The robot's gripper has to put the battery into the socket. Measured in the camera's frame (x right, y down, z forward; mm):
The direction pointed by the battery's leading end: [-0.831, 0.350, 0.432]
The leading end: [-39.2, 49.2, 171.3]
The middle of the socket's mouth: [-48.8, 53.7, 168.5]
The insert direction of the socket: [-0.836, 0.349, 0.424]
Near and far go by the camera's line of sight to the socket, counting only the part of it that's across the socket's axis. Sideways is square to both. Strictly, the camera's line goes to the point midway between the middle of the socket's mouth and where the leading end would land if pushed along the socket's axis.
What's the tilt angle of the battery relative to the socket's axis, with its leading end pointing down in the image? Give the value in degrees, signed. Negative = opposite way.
0
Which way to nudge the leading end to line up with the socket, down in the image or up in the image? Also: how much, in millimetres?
Down, 2.0 mm
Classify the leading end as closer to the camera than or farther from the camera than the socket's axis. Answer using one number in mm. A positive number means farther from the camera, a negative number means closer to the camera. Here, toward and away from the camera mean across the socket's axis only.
6.7
